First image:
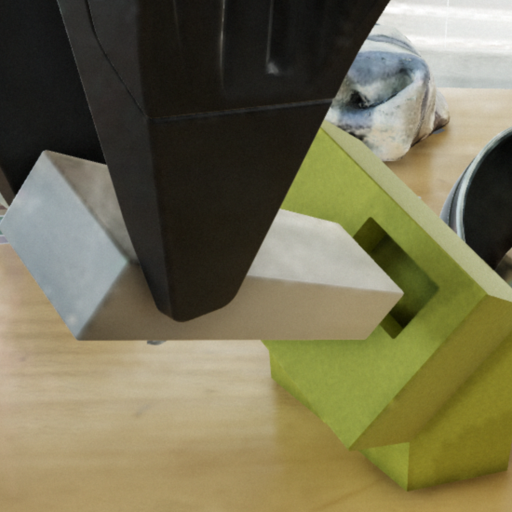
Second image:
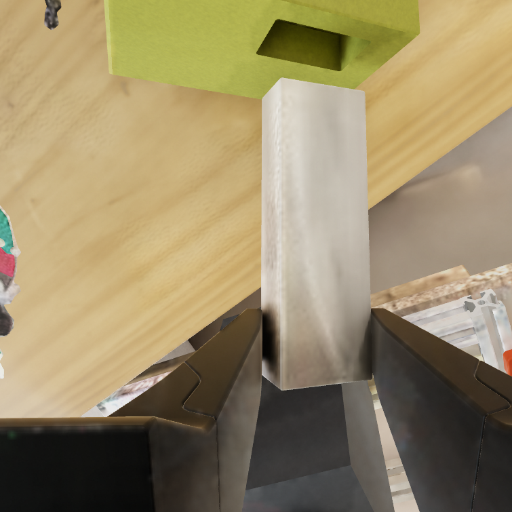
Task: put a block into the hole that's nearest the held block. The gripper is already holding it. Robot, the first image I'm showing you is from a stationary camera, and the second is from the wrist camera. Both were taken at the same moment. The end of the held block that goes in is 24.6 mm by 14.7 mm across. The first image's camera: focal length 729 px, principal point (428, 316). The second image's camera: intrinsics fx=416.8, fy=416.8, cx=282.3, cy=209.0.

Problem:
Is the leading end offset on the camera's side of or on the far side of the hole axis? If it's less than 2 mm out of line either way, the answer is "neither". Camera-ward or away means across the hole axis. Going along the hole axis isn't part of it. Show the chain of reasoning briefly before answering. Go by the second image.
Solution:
The second image: leading end at (312, 94), hole at (312, 47)
The first image: leading end at (352, 281), hole at (381, 277)
Let g be the gap along the axis, d the offset away from the second image's camera, and s the offset to the right in the second image
s ≈ 0.0 mm
In the second image it looks 11.8 mm out along the axis: 0.85 g + 0.52 d = 11.8
In the first image it looks 2.6 mm across the axis (down is positive): 1.0 d + 0.06 s = 2.6
Solving: g = 12.3 mm, d = 2.6 mm
Final answer: Far side

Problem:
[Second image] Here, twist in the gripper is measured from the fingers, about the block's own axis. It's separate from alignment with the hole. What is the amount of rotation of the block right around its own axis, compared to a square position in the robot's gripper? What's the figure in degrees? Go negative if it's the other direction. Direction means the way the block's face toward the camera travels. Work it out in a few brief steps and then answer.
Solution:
Across its leading end, its midline runs from (269, 87) to (351, 100)
Square in the fingers, that would run from (267, 93) to (357, 94)
So it's rolled about 20° right
Final answer: 20

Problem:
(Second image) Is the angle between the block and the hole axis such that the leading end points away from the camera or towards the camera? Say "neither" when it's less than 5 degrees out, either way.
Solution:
neither
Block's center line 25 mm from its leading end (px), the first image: (283, 272)
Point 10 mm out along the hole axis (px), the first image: (360, 271)
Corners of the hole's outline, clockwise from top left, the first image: (369, 215), (440, 287), (394, 340), (328, 267)
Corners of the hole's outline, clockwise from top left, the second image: (275, 18), (372, 41), (341, 71), (255, 54)
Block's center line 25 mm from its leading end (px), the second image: (313, 184)
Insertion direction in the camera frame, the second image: [0.01, -0.98, 0.18]
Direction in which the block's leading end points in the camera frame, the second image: [0.00, -0.99, 0.12]
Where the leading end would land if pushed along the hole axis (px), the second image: (312, 53)
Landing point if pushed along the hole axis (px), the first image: (378, 287)
